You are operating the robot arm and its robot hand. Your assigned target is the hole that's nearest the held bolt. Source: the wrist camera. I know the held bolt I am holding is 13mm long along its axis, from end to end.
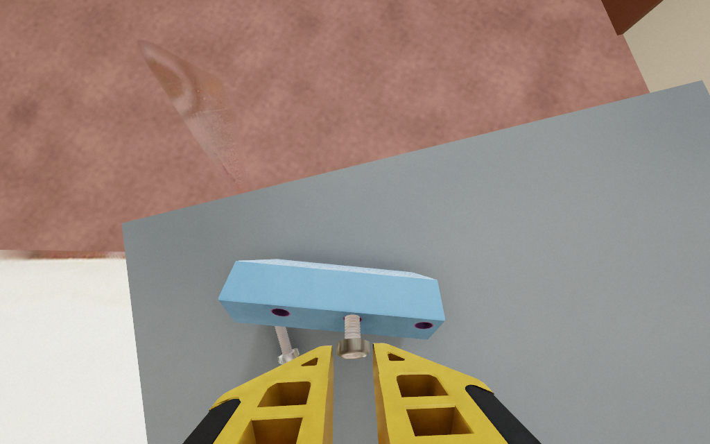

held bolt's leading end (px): [352, 317]
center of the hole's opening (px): [352, 319]
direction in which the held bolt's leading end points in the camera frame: [-0.03, -0.73, 0.68]
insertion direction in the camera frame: [0.06, -0.72, 0.69]
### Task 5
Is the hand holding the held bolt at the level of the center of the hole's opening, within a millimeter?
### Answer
yes
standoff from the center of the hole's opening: 0.000 m
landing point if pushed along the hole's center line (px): [352, 316]
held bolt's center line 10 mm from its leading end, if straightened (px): [350, 345]
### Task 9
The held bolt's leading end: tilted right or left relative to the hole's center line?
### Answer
left
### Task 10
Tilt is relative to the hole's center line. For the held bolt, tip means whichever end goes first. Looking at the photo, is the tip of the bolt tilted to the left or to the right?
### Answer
To the left.
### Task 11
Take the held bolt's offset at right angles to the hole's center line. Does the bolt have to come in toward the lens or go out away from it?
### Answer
out
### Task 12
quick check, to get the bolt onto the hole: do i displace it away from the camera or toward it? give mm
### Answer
away from the camera, 2 mm
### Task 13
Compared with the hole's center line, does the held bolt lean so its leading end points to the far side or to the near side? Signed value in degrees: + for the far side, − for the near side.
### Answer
0
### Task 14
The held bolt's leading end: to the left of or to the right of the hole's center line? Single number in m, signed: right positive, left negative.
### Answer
0.000
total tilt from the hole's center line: 5°
